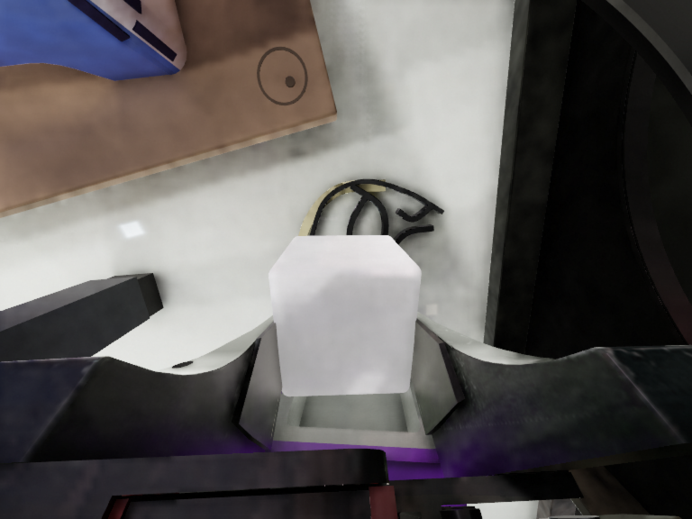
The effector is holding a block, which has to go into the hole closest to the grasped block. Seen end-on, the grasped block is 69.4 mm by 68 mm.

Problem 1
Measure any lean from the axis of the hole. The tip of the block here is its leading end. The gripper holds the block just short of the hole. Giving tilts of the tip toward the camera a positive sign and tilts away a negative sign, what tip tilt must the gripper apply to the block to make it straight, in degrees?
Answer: +3°

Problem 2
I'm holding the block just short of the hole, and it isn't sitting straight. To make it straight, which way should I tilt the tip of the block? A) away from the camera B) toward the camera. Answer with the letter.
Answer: B

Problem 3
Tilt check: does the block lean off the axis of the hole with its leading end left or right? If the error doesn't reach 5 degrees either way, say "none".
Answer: none

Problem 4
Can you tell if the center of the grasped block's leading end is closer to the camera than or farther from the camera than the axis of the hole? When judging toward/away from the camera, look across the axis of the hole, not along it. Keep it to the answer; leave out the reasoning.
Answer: Farther

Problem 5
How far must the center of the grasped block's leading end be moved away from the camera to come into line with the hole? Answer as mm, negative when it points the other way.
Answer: -6

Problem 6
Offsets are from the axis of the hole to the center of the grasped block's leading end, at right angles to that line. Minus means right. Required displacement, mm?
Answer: -6 mm

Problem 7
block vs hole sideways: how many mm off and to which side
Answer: 6 mm, left

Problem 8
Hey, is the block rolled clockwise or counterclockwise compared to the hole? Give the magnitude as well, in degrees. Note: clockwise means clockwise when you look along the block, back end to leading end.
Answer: Counterclockwise, 5 degrees

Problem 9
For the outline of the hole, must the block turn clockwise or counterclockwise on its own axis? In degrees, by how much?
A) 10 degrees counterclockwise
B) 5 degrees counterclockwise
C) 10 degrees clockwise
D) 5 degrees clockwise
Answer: D
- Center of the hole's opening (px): [353, 379]
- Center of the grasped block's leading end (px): [344, 354]
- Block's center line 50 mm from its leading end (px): [344, 285]
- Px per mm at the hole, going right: 1.5
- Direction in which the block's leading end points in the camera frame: [0.00, 0.95, 0.32]

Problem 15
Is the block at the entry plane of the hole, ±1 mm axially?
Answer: No
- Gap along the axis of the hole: 15 mm
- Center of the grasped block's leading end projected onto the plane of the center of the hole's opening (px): [344, 372]
